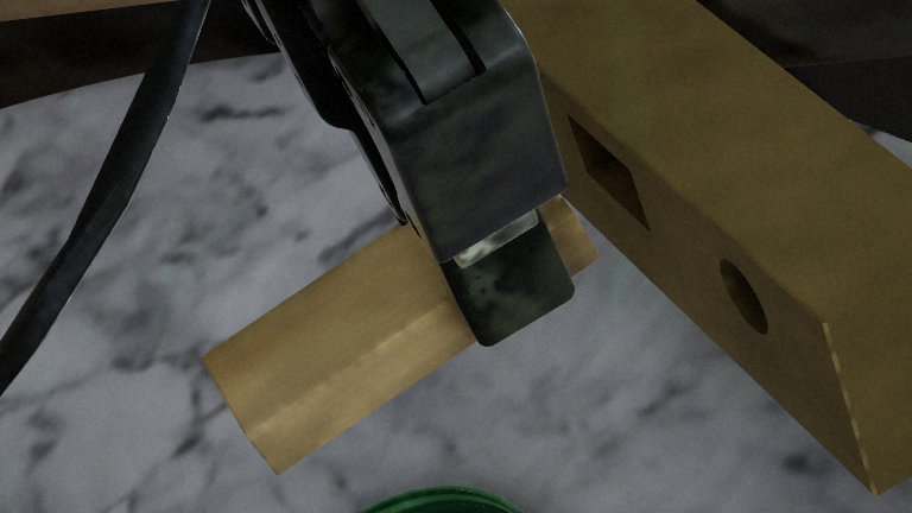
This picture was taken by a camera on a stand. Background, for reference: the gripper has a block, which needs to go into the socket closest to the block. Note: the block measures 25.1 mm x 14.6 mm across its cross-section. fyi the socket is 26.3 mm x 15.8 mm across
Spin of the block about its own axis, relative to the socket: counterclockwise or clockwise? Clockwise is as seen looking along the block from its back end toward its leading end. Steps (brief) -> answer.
Across its leading end, its midline runs from (532, 163) to (588, 236)
Matched to the socket, that would run from (535, 168) to (585, 230)
So it's rolled about 8° clockwise
Answer: Clockwise
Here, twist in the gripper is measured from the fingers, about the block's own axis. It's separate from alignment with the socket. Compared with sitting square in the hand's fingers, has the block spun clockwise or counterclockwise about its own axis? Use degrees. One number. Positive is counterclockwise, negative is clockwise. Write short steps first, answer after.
Across its leading end, its midline runs from (532, 163) to (588, 236)
Square in the fingers, that would run from (534, 167) to (585, 232)
So it's rolled about 6° clockwise
Answer: -6
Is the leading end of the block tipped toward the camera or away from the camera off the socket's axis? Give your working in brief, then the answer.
If it were straight, the block would be seen about 77° from end-on
It's seen about 86° from end-on
Its back end leans 86 - 77 = 9° away from the camera, so its leading end points toward the camera
Answer: Toward
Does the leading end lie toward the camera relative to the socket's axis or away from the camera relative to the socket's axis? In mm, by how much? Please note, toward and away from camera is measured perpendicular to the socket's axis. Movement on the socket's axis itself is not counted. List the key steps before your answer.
Leading end at (559, 199), socket at (608, 172)
Gap along the axis ≈ 10.1 mm
Pushed straight in, it lands at (603, 174)
Its miss has a component of 5.3 px away from the camera
Scale that way ≈ 1.26 px/mm
Offset = 5.3 / 1.26 = 4.2 mm
Answer: Away, 4.2 mm
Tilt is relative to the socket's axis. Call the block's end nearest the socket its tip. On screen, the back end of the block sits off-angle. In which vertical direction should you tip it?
Up
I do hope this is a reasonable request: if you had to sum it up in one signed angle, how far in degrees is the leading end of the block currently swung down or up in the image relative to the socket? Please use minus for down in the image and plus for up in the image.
+4°
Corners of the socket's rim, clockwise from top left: (566, 112), (630, 170), (651, 233), (587, 173)
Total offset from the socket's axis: 4.2 mm
